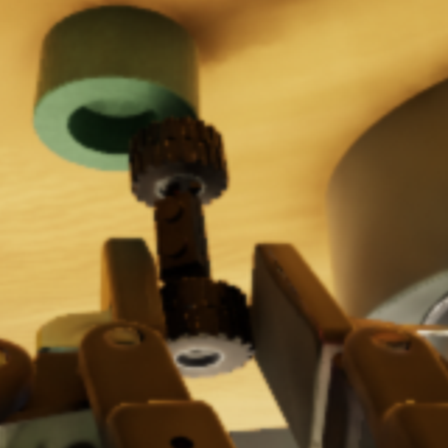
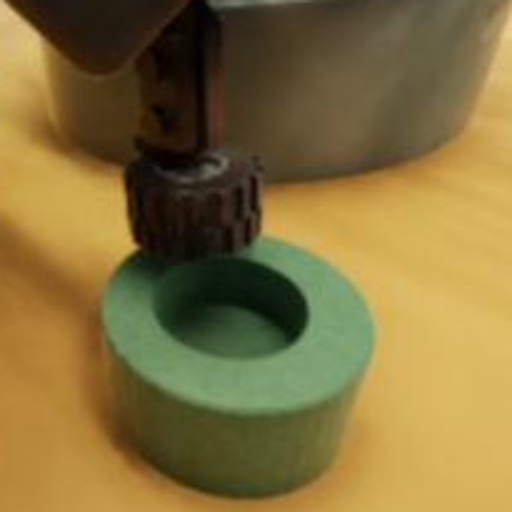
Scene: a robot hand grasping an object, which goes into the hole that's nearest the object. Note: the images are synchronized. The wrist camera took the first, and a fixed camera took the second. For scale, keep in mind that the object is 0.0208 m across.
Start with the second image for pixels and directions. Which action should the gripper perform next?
Tilt the object's rear end 4° right and 4° to the near side, pivoting on its leading end. Shift the object 5.5 mm right and 12.1 mm to the near side. Then push it straight in.
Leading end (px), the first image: [175, 143]
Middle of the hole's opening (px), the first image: [115, 128]
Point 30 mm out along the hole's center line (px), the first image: [109, 249]
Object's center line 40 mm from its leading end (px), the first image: [193, 314]
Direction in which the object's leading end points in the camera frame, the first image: [-0.01, -0.77, 0.64]
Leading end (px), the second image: [193, 228]
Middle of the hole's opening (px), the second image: [226, 301]
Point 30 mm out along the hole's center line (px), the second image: [242, 110]
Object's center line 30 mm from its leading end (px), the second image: [184, 41]
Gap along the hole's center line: 4.4 mm
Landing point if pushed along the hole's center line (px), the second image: [192, 249]
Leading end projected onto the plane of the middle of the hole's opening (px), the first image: [175, 127]
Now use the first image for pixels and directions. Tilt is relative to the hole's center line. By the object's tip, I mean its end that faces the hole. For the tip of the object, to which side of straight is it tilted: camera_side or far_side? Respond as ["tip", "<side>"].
["tip", "far_side"]
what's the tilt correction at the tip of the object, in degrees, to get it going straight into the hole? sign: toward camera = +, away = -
+2°
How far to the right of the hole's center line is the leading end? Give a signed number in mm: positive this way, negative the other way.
+13.2
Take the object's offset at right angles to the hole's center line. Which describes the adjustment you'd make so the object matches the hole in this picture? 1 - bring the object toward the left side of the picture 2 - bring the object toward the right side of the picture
1
